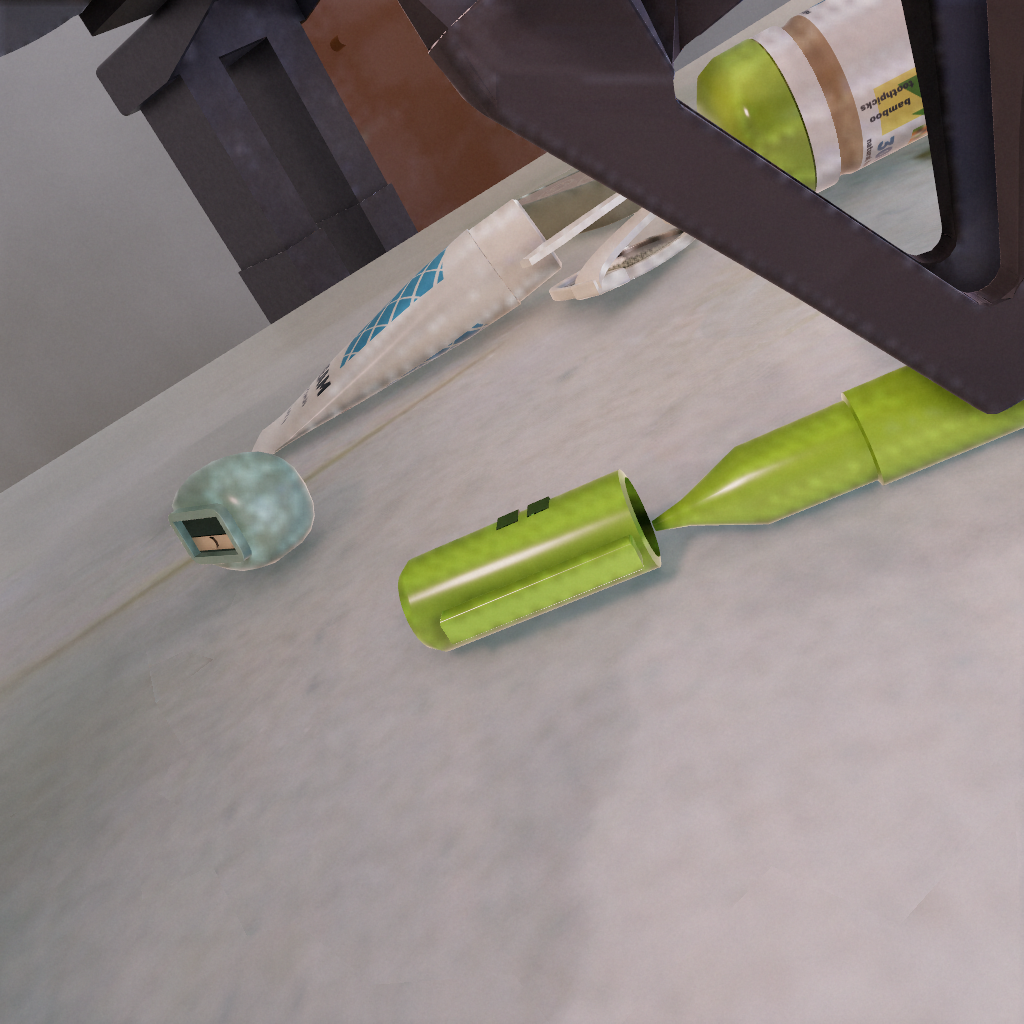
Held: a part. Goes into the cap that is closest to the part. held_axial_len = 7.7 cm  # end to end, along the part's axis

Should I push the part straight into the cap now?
Yes. It's lined up and straight, so guide it straight in.
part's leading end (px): [654, 526]
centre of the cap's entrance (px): [642, 516]
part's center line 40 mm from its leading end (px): [927, 411]
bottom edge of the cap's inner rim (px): [659, 557]
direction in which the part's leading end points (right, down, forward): [-0.89, 0.39, 0.25]
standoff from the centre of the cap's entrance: 1 mm
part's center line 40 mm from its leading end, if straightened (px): [927, 413]
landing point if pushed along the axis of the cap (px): [648, 528]
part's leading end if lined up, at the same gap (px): [648, 514]
